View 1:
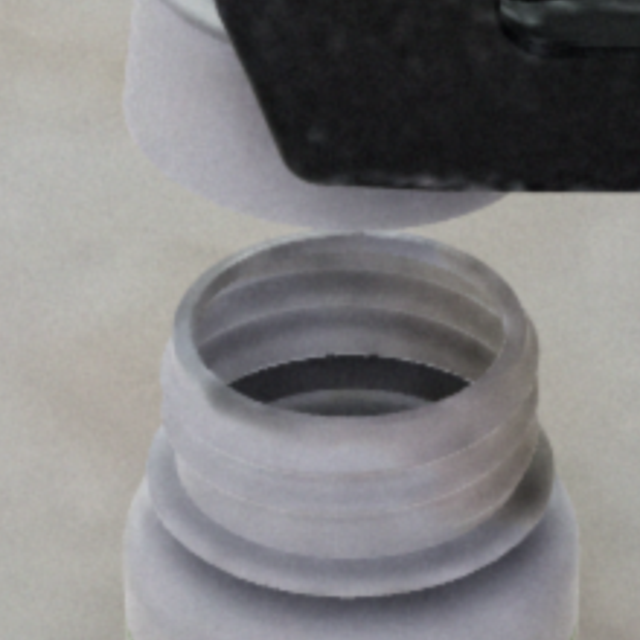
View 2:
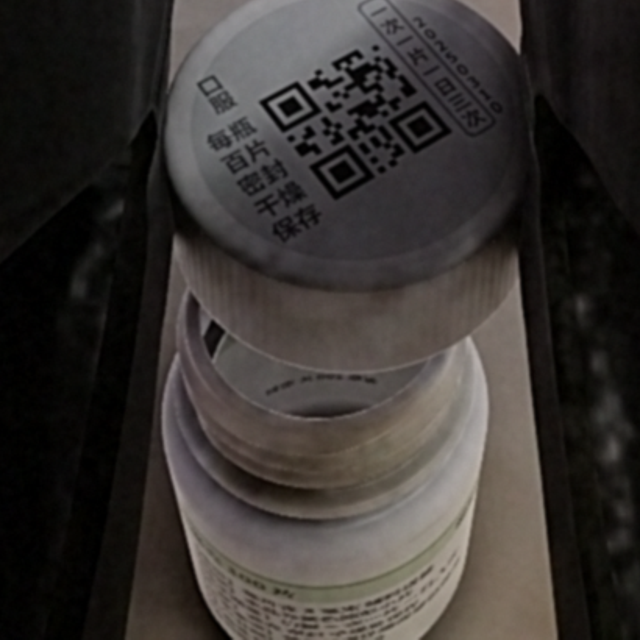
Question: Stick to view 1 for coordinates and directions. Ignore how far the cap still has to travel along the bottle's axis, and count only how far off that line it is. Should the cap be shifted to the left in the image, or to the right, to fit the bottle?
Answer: It should be shifted to the right.

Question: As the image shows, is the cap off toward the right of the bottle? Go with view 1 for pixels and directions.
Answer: No

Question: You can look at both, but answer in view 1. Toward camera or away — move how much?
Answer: 2.4 mm toward the camera.

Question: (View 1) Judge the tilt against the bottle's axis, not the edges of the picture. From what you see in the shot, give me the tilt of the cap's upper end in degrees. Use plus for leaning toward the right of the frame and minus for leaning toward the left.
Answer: 4°

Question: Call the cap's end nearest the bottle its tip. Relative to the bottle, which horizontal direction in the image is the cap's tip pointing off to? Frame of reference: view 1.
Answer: Left

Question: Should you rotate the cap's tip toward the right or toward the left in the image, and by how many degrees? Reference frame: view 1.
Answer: Toward the right, 4°
